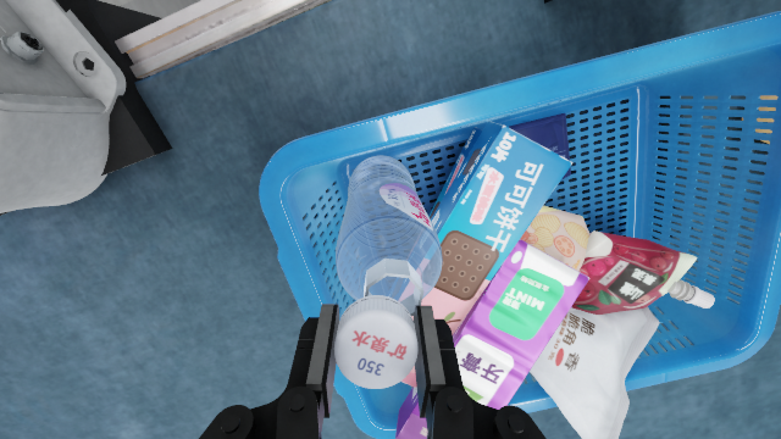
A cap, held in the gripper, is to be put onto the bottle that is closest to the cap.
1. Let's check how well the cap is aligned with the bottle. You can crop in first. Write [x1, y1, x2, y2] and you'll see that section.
[300, 230, 470, 400]
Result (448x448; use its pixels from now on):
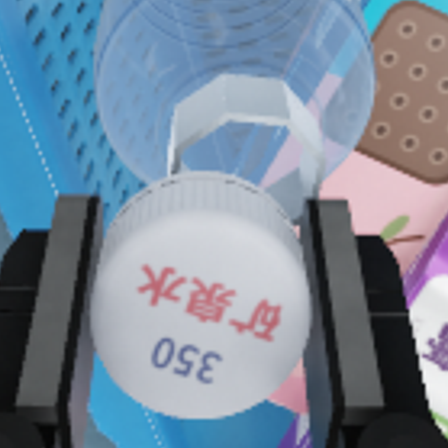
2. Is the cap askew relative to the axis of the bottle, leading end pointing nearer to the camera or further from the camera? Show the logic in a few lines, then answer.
If it were straight, the cap would be seen about 40° from end-on
It's seen about 25° from end-on
Its tail end leans 40 - 25 = 15° nearer to the camera, so its leading end points further from the camera
Answer: further
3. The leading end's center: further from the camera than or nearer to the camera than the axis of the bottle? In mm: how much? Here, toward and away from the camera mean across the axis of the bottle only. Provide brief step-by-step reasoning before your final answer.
Leading end at (201, 267), bottle at (246, 181)
Gap along the axis ≈ 8.7 mm
Pushed straight on, it lands at (200, 233)
Its miss has a component of 48.0 px further from the camera
Scale that way ≈ 4.86 px/mm
Offset = 48.0 / 4.86 = 9.9 mm
Answer: 9.9 mm further
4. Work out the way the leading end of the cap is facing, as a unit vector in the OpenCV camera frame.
[-0.04, -0.12, 0.99]
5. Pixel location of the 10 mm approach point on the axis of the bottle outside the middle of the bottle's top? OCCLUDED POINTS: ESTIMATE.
(250, 219)
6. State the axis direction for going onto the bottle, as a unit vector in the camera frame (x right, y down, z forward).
[-0.05, -0.38, 0.92]
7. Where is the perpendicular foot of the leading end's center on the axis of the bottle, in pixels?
(249, 214)
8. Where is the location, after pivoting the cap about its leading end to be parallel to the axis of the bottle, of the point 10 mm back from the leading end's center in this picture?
(202, 312)
